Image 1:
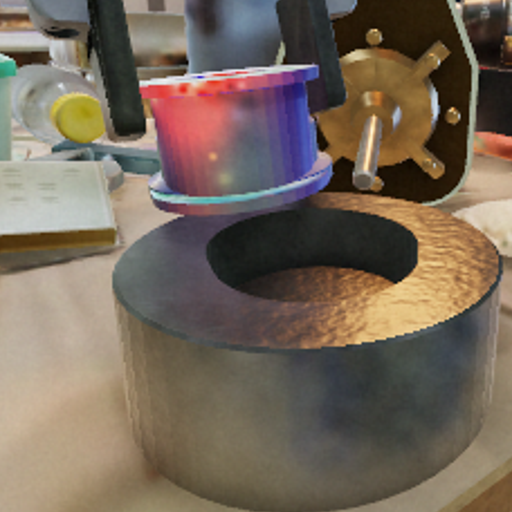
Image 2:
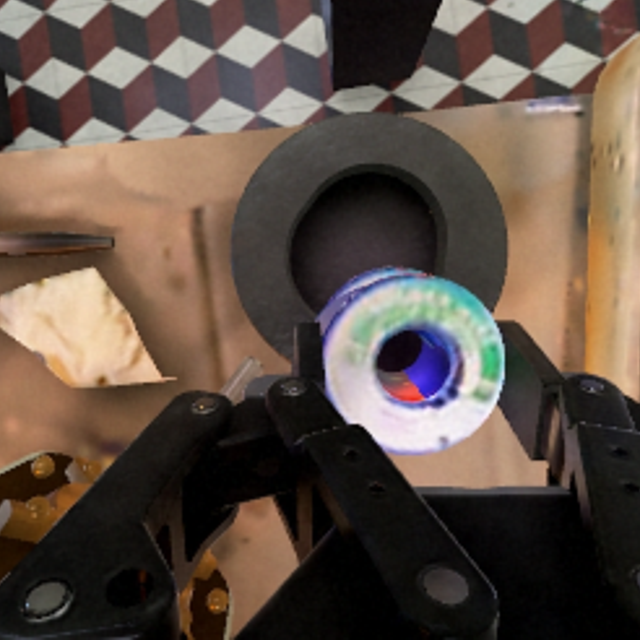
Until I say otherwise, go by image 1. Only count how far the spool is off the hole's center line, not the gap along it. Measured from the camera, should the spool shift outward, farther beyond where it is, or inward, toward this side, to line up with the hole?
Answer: Inward
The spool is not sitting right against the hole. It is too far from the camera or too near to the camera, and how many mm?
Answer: Too far from the camera, by 30.0 mm.
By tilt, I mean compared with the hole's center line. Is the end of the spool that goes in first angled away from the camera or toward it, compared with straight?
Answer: toward
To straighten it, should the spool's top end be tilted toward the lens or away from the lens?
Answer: Toward the lens, 2.3 degrees.
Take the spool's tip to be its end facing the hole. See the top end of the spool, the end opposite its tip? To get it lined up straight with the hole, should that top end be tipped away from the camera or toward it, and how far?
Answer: Toward the camera, 2.3 degrees.
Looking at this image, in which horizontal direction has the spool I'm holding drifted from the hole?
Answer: To the left.
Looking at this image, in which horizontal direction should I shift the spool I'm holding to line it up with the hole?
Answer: To the right.
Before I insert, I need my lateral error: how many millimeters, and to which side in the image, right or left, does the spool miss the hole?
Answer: 18.9 mm, left
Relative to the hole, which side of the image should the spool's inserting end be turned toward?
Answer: Left
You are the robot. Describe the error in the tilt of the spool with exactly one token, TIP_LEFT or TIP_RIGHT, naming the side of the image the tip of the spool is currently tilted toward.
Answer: TIP_RIGHT
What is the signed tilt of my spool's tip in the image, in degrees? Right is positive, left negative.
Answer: 6.2°
